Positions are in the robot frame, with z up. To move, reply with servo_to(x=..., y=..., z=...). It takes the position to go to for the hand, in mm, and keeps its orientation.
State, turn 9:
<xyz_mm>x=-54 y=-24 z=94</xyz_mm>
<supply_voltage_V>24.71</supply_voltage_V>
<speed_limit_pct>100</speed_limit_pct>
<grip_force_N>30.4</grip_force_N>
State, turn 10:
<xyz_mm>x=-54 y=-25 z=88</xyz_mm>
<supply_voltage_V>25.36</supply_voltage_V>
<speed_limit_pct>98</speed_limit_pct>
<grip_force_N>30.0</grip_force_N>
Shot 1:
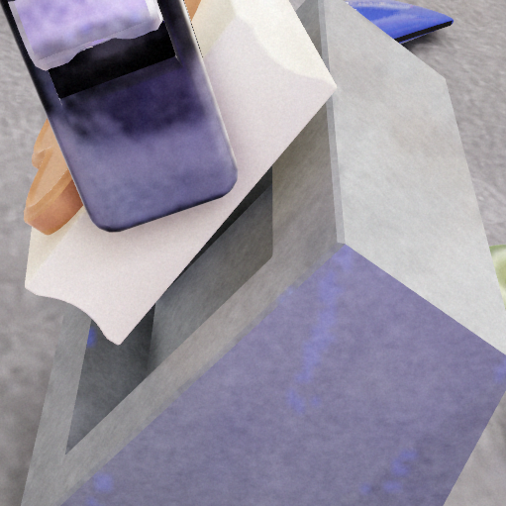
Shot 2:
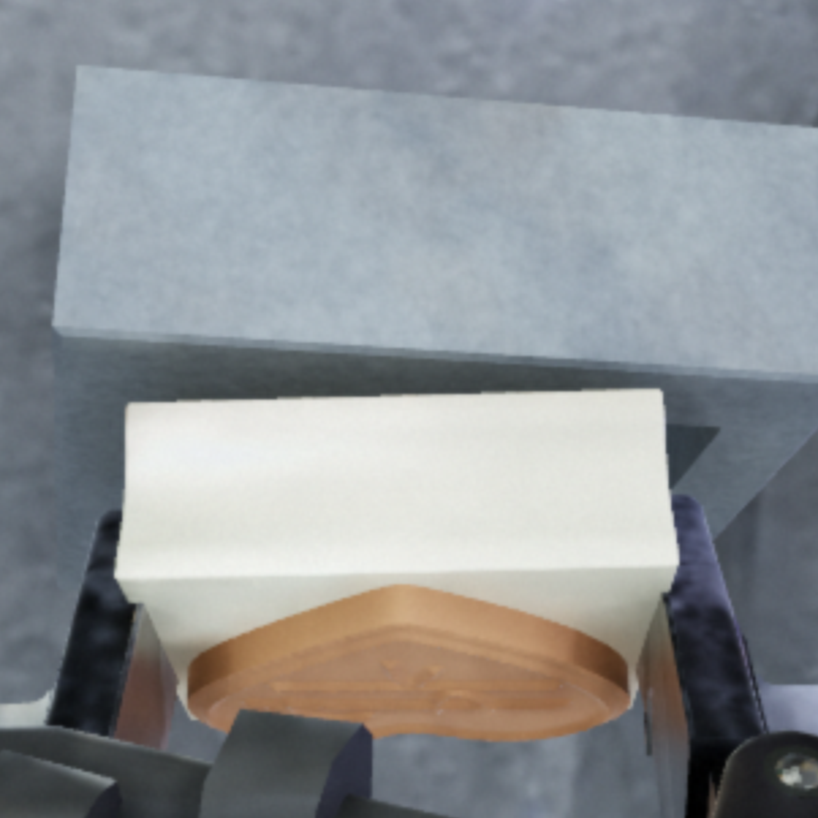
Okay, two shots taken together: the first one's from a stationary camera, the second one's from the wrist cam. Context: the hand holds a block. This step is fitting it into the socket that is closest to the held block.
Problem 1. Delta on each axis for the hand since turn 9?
x=0 y=-1 z=-6

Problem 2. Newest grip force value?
30.0 N
